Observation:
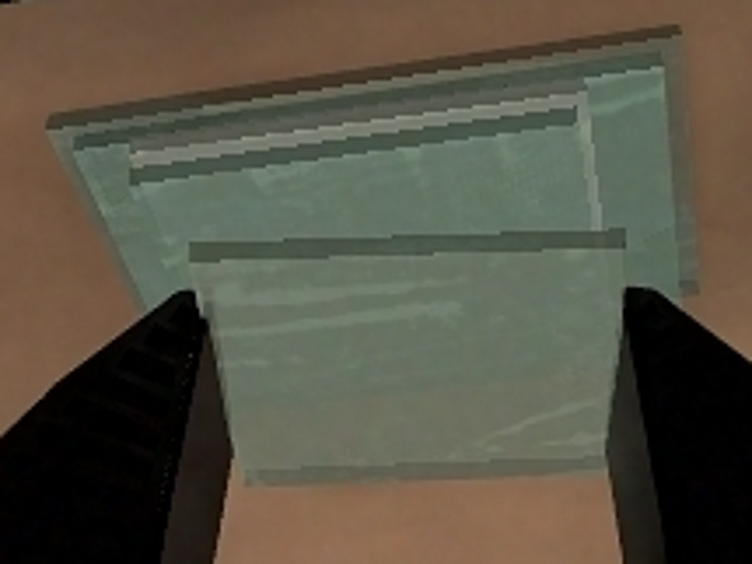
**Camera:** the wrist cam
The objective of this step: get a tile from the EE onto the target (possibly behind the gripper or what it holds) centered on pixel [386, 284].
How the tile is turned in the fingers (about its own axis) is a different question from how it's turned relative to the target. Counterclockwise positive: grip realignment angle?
-2.3°
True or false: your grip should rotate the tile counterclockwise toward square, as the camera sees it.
False
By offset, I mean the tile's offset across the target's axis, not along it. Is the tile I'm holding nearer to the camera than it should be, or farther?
It's farther than it should be.
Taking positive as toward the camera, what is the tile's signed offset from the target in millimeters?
-5.0 mm
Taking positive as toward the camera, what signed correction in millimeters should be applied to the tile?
+5.0 mm
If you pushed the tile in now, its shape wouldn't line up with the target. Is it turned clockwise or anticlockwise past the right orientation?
It's turned clockwise past it.
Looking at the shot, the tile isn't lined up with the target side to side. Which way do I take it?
Left
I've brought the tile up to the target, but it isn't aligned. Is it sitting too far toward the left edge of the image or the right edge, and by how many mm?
The right edge, 4.0 mm
